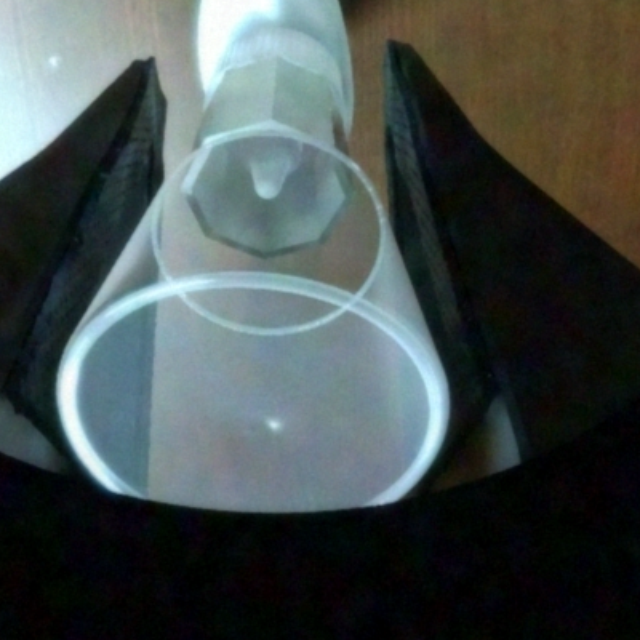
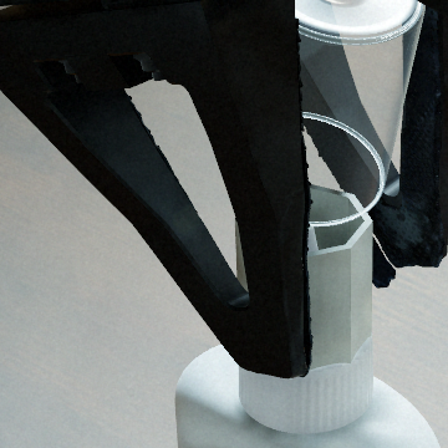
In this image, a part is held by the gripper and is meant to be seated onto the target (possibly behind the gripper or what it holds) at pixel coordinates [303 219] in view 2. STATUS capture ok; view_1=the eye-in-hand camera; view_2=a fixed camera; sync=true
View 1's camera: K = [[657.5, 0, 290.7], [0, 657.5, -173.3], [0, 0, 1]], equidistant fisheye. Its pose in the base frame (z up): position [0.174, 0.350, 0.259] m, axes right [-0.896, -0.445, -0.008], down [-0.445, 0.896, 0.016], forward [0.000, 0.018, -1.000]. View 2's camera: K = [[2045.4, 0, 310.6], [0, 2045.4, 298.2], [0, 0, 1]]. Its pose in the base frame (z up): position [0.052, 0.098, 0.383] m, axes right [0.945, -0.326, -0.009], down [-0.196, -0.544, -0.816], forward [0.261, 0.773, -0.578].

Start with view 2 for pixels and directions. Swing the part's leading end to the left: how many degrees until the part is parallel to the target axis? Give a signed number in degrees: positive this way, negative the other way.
-9
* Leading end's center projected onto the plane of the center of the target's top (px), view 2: x=302, y=221
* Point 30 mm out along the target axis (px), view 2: x=301, y=78
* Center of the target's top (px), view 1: x=267, y=194
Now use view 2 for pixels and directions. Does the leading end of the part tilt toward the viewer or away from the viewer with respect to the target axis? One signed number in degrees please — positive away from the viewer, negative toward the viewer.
10
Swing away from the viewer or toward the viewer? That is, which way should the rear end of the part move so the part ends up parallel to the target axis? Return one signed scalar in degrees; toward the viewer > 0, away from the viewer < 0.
-10
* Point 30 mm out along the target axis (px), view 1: x=256, y=332
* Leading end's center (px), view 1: x=268, y=237
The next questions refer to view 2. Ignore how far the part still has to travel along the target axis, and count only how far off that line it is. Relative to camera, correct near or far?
Far
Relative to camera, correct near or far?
Far
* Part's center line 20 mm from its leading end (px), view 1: x=261, y=307
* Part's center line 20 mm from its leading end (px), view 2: x=319, y=84
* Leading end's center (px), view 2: x=302, y=168
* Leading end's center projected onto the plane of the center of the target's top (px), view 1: x=271, y=192
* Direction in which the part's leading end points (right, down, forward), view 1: [0.00, 0.22, 0.98]
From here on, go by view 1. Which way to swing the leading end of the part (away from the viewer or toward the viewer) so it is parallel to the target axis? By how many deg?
14° toward
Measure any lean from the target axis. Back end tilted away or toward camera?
toward
